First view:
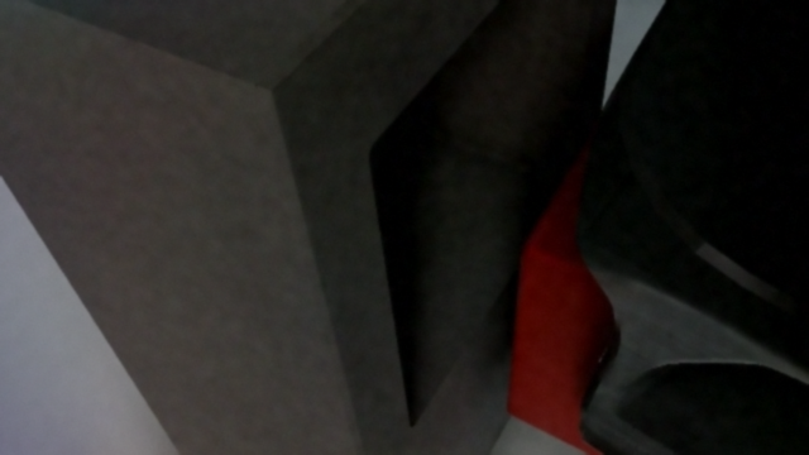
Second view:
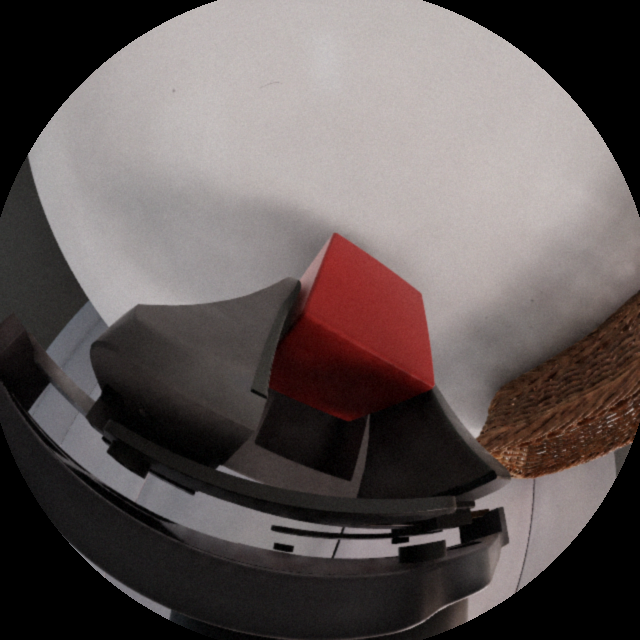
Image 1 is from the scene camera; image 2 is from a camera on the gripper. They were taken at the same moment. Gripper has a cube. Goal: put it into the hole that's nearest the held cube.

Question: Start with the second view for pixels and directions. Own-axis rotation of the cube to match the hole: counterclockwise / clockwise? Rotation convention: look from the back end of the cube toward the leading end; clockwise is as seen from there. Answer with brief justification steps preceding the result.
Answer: Across its leading end, its midline runs from (269,334) to (355,378)
Matched to the hole, that would run from (271,332) to (354,381)
So it's rolled about 4° counterclockwise
Answer: Clockwise

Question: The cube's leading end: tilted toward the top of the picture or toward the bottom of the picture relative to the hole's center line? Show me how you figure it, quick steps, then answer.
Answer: Leading end at (314,358)
30 mm back along its center line: (350,327)
If it were straight, that would be at (350,331)
The difference has a component of 4.0 px toward the top of the picture
At about 2.49 px/mm, that's 4.0 / 2.49 = 1.6 mm
Its back end leans asin(1.6 / 30) = 3° that way, so its leading end points toward the bottom of the picture
Answer: Down

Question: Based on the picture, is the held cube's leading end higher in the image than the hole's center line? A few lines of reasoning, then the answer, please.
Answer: Leading end at (314,358), hole at (323,416)
Gap along the axis ≈ 5.3 mm
Pushed straight in, it lands at (309,362)
Its miss has a component of 55.2 px toward the top of the picture
Scale that way ≈ 2.02 px/mm
Offset = 55.2 / 2.02 = 27.3 mm
Answer: Yes

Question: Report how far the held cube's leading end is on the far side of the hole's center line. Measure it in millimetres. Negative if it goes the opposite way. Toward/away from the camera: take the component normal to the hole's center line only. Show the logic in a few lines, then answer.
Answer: The second view: leading end at (314,358), hole at (323,416)
The first view: leading end at (581,219), hole at (502,172)
Let g be the gap along the axis, d the offset away from the second view's camera, and s the offset downward in the second view
s ≈ -27.4 mm
In the second view it looks 3.8 mm out along the axis: 0.52 g + 0.83 d + 0.2 s = 3.8
In the first view it looks 13.9 mm out along the axis: 0.95 g + 0.06 d - 0.31 s = 13.9
Solving: g = 5.2 mm, d = 7.9 mm
Answer: 7.9

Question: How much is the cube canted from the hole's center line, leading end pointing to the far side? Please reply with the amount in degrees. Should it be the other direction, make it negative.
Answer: -2
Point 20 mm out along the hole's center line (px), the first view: (656,229)
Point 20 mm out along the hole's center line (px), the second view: (347,409)
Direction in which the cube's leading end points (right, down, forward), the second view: [-0.49, 0.53, 0.69]
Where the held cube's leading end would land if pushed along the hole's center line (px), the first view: (549,207)

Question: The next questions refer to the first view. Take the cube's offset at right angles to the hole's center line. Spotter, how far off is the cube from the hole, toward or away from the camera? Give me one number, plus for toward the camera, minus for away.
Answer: -28.3 mm

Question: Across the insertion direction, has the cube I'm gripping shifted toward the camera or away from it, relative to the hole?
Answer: It has shifted away from the camera.
